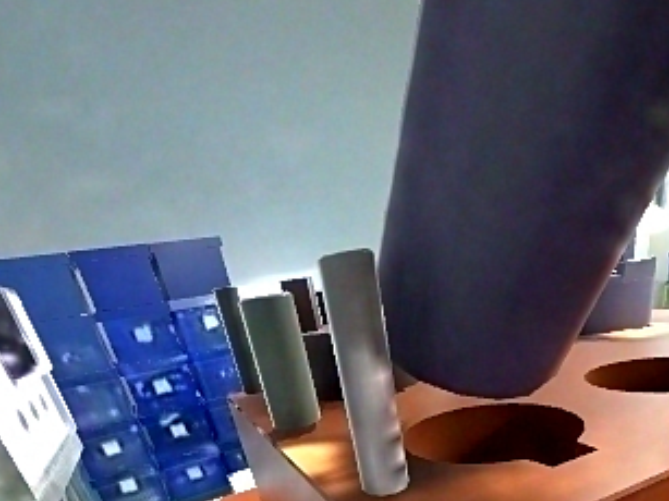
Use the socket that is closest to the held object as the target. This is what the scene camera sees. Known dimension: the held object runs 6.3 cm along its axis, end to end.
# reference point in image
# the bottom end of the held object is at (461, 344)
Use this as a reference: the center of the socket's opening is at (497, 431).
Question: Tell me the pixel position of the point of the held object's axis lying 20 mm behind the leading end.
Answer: (513, 193)

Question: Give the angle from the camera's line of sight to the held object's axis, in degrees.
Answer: 63

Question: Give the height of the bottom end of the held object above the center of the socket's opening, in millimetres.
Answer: 13.2

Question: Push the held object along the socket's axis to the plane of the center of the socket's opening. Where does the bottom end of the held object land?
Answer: (467, 428)

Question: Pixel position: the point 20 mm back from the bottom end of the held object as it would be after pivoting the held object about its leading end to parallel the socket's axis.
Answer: (448, 184)

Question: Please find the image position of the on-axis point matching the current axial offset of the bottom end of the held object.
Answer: (493, 343)

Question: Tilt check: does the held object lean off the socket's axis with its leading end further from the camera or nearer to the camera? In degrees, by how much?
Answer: 20° further

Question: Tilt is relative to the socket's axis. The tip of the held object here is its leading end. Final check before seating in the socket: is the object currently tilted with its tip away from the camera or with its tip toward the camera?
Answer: It is tilted with its tip 20° away from the camera.

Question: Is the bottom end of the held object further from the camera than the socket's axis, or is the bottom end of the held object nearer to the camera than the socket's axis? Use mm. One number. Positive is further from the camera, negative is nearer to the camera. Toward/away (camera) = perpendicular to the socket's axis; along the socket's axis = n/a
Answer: 3.0

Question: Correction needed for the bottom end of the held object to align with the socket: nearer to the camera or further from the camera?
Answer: nearer

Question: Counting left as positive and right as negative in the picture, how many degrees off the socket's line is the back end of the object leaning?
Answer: -23°

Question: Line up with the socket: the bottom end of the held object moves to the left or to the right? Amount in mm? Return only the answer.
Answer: 4.8 mm right

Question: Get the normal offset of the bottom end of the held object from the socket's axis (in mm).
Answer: 5.6
